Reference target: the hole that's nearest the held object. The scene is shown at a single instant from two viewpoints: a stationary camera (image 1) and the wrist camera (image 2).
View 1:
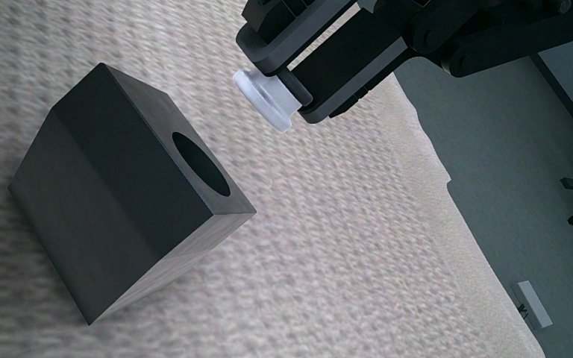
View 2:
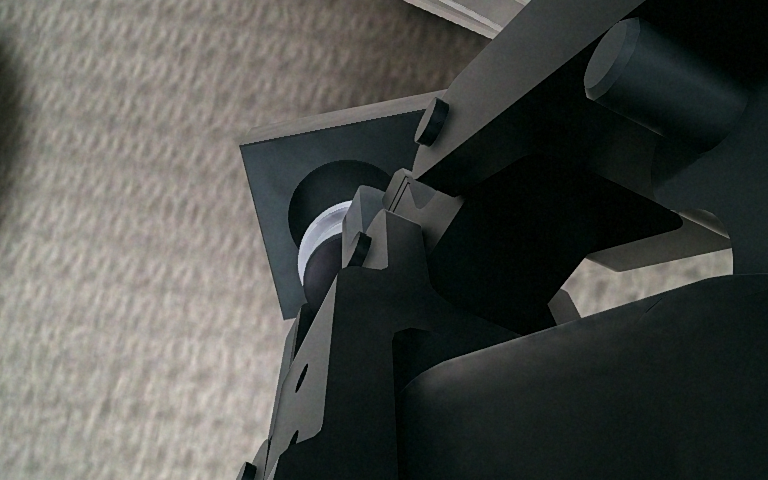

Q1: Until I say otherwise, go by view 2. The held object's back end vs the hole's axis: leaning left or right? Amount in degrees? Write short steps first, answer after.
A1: Leading end at x=361, y=258
10 mm back along its center line: x=362, y=277
If it were straight, that would be at x=361, y=278
The difference has a component of 1.1 px right
At about 5.78 px/mm, that's 1.1 / 5.78 = 0.2 mm
Its back end leans asin(0.2 / 10) = 1° that way, so its leading end points left
=> Right, 1°

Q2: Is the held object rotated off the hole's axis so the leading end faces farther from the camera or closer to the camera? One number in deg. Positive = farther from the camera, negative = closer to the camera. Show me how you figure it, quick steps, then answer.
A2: Leading end at x=361, y=258
10 mm back along its center line: x=362, y=277
If it were straight, that would be at x=361, y=278
The difference has a component of 0.7 px closer to the camera
At about 5.39 px/mm, that's 0.7 / 5.39 = 0.1 mm
Its back end leans asin(0.1 / 10) = 1° that way, so its leading end points farther from the camera
=> 1
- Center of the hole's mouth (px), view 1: x=202, y=164
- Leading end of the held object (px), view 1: x=257, y=106
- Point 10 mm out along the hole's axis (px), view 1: x=226, y=143
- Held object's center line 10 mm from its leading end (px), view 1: x=281, y=83
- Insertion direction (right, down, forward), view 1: [-0.76, 0.63, 0.14]
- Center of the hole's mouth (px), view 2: x=348, y=218
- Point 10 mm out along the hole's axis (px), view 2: x=347, y=233
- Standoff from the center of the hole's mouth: 24.4 mm
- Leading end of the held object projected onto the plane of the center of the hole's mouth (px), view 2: x=361, y=219
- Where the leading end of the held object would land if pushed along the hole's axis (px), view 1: x=197, y=157
